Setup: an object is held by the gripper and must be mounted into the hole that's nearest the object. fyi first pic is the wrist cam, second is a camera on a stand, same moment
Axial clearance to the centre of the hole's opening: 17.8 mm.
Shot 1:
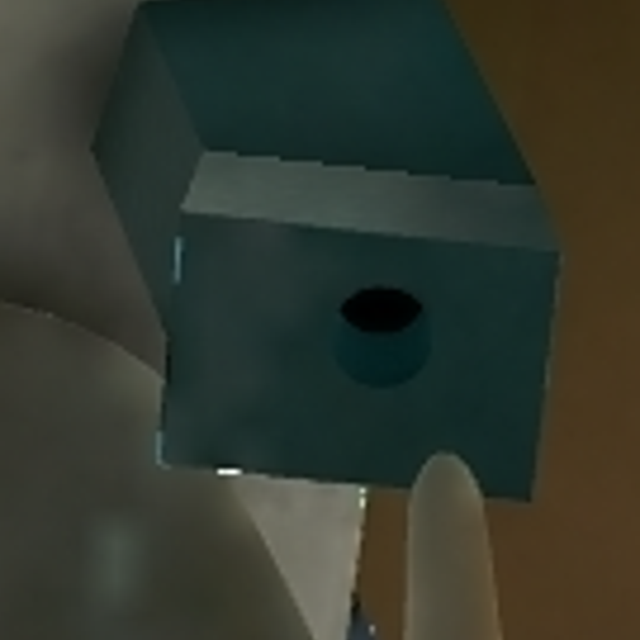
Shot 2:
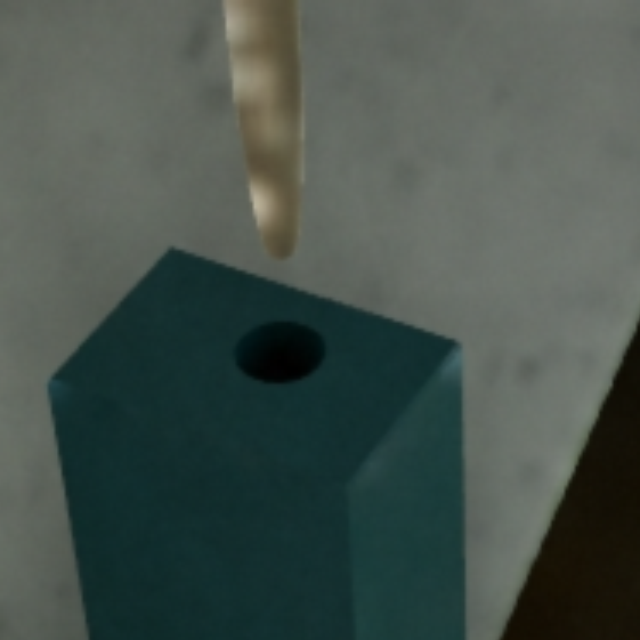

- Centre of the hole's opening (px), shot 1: (381, 337)
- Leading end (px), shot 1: (444, 468)
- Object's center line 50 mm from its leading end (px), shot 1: (451, 601)
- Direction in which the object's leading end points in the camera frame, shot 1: [-0.05, -0.18, 0.98]
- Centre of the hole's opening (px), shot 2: (280, 351)
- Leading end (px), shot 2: (281, 254)
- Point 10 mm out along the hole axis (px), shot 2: (273, 262)
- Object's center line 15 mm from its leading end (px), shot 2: (269, 99)
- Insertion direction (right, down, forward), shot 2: [0.11, 0.71, 0.70]
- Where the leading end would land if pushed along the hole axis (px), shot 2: (294, 418)
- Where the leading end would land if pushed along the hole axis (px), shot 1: (440, 429)

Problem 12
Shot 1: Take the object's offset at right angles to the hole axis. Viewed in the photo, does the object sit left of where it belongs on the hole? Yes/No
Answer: No

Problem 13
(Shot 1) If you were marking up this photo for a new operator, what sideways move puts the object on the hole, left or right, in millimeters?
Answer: Left, 5 mm

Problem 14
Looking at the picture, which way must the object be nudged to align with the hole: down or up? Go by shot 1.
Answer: Up

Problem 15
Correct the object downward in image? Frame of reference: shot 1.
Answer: No

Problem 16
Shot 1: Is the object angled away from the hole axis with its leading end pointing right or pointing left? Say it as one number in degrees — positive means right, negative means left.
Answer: 0
